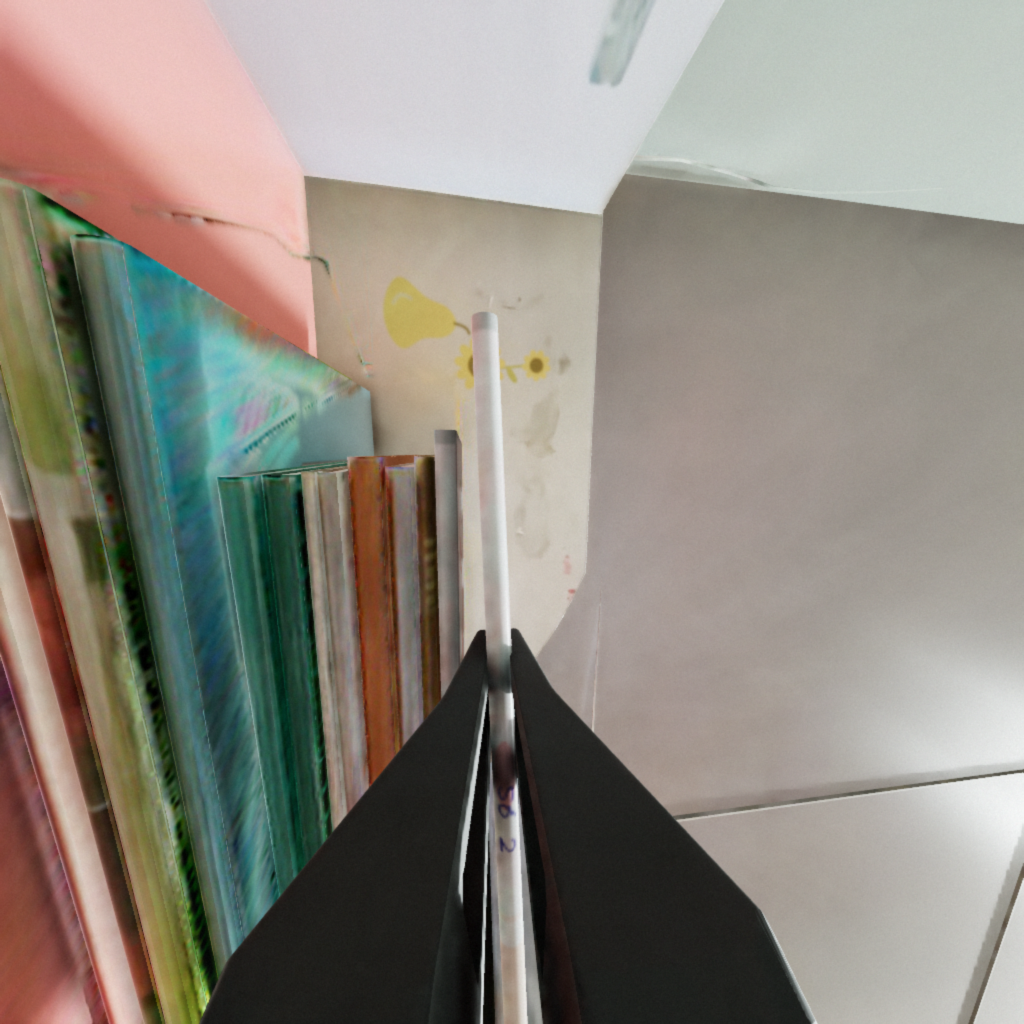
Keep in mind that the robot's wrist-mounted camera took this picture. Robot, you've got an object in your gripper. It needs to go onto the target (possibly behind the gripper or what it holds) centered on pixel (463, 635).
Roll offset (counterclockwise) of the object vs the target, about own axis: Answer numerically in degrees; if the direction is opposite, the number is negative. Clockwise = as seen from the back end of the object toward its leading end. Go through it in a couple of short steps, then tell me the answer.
Across its leading end, its midline runs from (482,402) to (502,840)
Matched to the target, that would run from (481,396) to (501,815)
So it's rolled about 7° clockwise
Answer: -7
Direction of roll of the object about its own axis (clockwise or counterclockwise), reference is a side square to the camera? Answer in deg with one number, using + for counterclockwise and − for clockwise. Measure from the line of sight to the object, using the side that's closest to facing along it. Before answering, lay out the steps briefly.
Across its leading end, its midline runs from (482,402) to (502,840)
Square to the camera, that would run from (485,434) to (503,927)
So it's rolled about 22° counterclockwise
Answer: 22
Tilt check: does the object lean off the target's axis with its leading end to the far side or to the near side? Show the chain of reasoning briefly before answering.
If it were straight, the object would be seen about 94° from end-on
It's seen about 89° from end-on
Its back end leans 94 - 89 = 5° to the near side, so its leading end points to the far side
Answer: far side
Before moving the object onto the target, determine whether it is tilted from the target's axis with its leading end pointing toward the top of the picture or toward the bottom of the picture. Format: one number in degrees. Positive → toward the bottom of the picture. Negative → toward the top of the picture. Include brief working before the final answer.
Leading end at (492,629)
10 mm back along its center line: (513,628)
If it were straight, that would be at (513,628)
The difference has a component of 0.1 px toward the top of the picture
At about 2.21 px/mm, that's 0.1 / 2.21 = 0.0 mm
Its back end leans asin(0.0 / 10) = 0° that way
Answer: 0
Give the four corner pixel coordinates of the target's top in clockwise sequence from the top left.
(458,428), (462,443), (465,705), (465,999)
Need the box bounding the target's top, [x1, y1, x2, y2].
[458, 428, 465, 999]
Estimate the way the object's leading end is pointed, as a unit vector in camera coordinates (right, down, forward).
[-1.00, 0.04, -0.05]
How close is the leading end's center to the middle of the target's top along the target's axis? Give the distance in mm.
13.9 mm
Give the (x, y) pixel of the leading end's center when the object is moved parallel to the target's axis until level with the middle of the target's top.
(463,631)
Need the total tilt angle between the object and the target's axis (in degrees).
5
